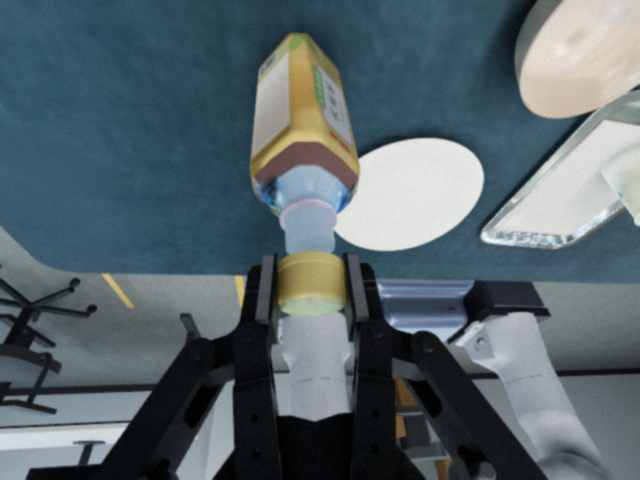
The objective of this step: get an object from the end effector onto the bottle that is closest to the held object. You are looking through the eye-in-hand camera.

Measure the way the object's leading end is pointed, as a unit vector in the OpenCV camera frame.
[-0.05, -0.87, 0.50]

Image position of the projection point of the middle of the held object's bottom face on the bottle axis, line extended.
(311, 275)

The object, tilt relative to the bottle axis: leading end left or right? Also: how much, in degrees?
right, 0.9 deg

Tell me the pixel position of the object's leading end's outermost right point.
(343, 264)

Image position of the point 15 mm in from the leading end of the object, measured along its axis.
(311, 294)

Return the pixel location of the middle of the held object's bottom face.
(310, 265)

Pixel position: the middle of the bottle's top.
(310, 247)

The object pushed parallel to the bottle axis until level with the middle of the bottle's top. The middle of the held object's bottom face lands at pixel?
(309, 237)

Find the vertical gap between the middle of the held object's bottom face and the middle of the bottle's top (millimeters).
18 mm

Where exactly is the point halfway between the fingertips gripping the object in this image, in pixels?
(311, 274)

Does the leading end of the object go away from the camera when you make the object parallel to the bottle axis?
yes

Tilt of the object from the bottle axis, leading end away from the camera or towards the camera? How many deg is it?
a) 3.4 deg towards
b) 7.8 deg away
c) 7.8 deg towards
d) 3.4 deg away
c

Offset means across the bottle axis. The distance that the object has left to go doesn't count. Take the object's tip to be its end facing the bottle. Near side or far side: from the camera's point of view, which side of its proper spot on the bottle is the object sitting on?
Near side

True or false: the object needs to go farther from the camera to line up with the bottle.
True

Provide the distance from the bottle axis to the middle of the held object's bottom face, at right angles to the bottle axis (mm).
9 mm
